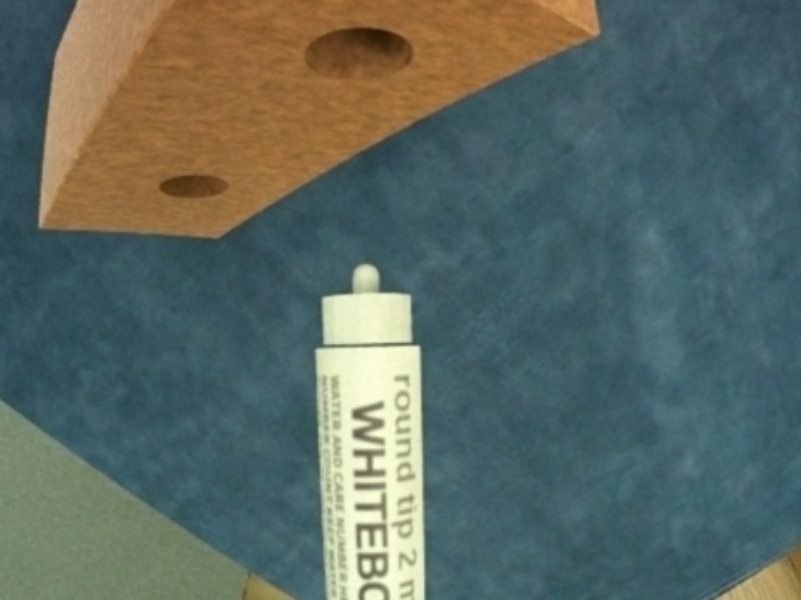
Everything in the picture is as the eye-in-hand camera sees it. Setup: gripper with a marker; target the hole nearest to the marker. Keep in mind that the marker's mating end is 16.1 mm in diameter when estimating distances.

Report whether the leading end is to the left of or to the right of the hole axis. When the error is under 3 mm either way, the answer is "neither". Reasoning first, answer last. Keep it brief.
Leading end at (365, 263), hole at (359, 55)
Gap along the axis ≈ 33.7 mm
Pushed straight in, it lands at (360, 72)
Its miss has a component of 1.3 px right
Scale that way ≈ 6.23 px/mm
Offset = 1.3 / 6.23 = 0.2 mm
Final answer: neither

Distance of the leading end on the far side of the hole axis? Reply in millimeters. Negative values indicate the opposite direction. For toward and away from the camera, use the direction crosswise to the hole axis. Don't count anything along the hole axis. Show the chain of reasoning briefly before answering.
Leading end at (365, 263), hole at (359, 55)
Gap along the axis ≈ 33.7 mm
Pushed straight in, it lands at (360, 72)
Its miss has a component of 16.9 px to the far side
Scale that way ≈ 2.9 px/mm
Offset = 16.9 / 2.9 = 5.8 mm
Final answer: +5.8

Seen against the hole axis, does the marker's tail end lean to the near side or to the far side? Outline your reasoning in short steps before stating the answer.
If it were straight, the marker would be seen about 77° from end-on
It's seen about 83° from end-on
Its tail end leans 83 - 77 = 6° to the far side, so its leading end points to the near side
Final answer: far side

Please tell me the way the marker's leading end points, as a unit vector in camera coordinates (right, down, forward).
[-0.02, -0.98, -0.18]

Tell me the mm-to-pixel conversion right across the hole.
6.4

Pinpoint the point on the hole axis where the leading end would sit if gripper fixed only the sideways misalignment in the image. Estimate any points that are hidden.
(364, 255)

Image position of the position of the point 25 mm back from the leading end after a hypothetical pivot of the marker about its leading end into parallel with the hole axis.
(371, 425)

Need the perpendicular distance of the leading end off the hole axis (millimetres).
5.8

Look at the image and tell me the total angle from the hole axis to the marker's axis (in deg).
6
